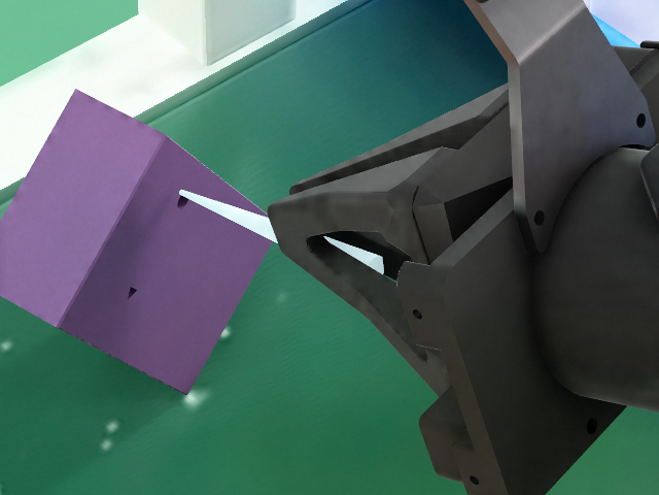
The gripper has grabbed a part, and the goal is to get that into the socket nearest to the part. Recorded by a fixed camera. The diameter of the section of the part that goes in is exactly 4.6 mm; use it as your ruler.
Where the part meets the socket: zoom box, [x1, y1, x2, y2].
[150, 150, 320, 320]
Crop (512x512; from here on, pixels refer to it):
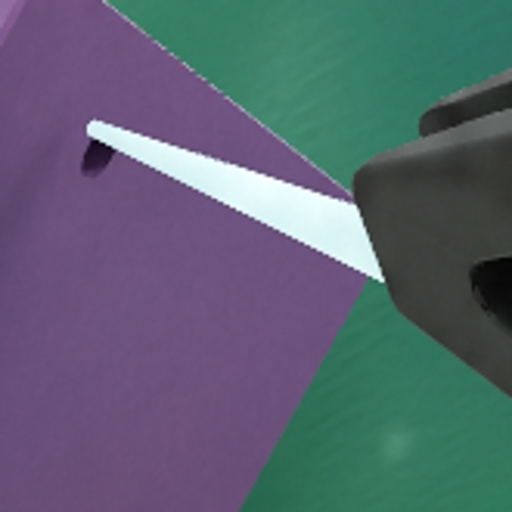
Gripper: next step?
Tilt the part's back end 4 deg down in the image and 9 deg away from the camera, pivoting on its leading end. Shift the part 0.17 cm down in the image and 0.93 cm away from the camera. Then push it straight in.
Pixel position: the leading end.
(92, 127)
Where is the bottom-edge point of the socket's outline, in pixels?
(85, 178)
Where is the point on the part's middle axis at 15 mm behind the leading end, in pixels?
(220, 180)
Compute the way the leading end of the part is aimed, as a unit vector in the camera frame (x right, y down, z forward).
[-0.78, -0.32, 0.54]
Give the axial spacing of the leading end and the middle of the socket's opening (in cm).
0.30 cm
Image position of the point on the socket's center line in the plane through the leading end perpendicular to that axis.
(125, 166)
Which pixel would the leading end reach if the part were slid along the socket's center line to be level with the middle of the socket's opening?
(65, 114)
